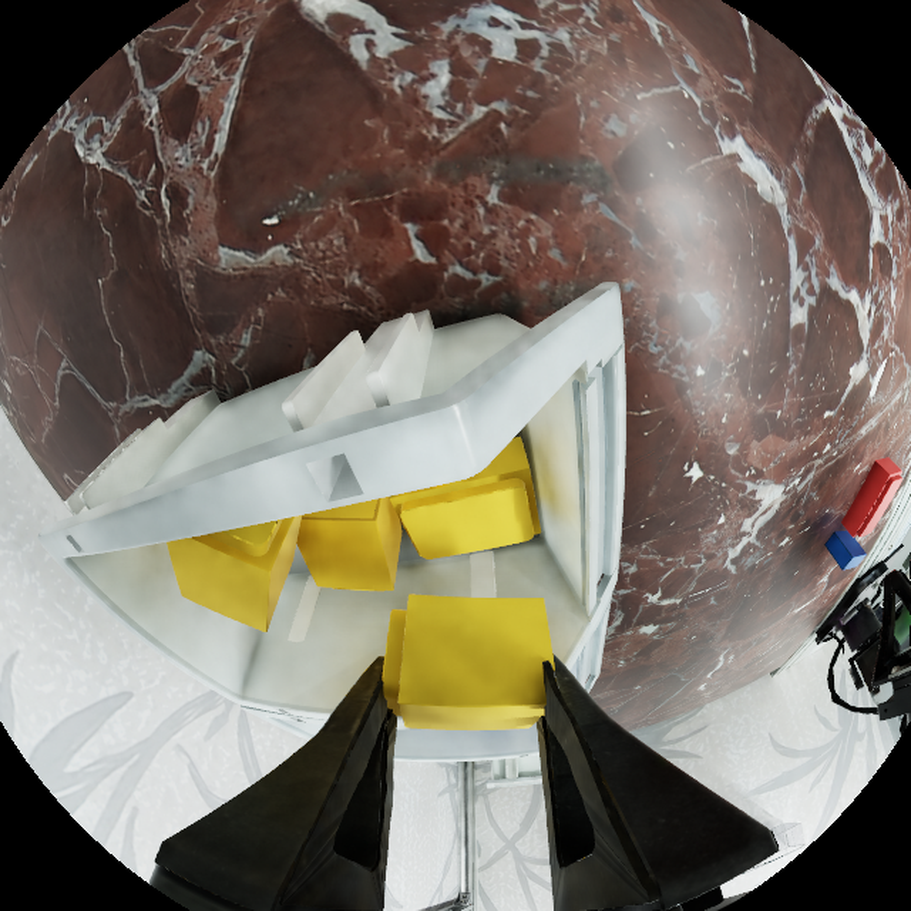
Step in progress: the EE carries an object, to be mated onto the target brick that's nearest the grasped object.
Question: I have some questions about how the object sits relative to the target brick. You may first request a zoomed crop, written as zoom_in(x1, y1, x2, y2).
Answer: zoom_in(250, 440, 660, 850)
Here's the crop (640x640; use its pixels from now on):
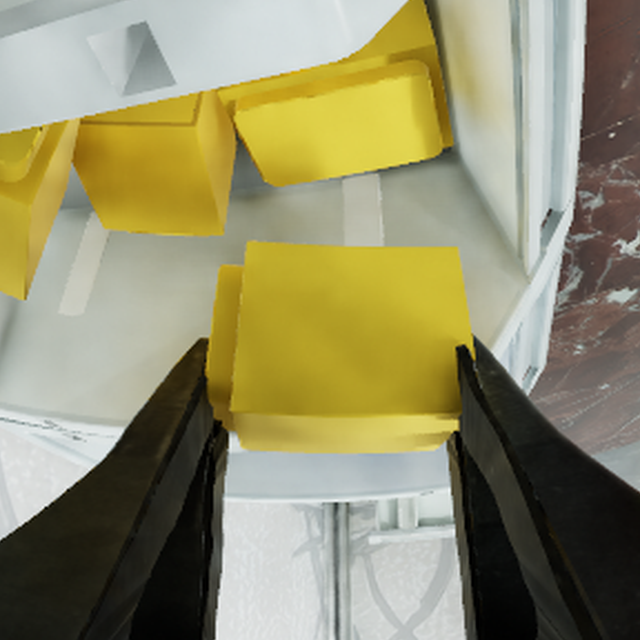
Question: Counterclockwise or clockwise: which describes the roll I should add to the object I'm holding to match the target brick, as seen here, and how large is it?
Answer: Counterclockwise, 19.6°.
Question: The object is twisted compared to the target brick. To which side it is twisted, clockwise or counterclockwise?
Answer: Clockwise
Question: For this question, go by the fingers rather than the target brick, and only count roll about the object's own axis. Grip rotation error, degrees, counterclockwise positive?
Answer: -5.9°
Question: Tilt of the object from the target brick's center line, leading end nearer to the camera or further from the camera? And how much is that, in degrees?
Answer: Nearer, 1.3 degrees
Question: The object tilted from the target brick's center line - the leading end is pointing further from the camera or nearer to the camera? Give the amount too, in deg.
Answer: Nearer, 1.3 degrees
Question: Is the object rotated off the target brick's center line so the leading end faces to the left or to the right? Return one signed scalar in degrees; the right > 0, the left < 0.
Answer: 0.6
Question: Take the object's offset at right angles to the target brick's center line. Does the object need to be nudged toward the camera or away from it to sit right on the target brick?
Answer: Toward it
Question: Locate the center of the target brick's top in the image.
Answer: (341, 136)
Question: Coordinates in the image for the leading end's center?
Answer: (345, 285)
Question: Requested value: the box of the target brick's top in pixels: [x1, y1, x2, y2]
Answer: [227, 70, 445, 190]
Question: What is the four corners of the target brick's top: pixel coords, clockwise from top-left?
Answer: (227, 112), (428, 70), (445, 156), (269, 190)
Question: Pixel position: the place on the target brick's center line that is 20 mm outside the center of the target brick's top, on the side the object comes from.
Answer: (344, 210)
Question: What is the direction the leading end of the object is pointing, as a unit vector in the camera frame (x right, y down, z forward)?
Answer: [0.01, -0.59, 0.81]
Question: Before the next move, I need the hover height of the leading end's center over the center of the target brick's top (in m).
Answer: 0.030 m
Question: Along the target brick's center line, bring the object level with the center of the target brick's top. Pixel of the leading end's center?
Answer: (341, 175)
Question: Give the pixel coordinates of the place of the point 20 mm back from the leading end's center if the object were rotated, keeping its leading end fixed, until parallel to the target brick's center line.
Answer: (348, 377)
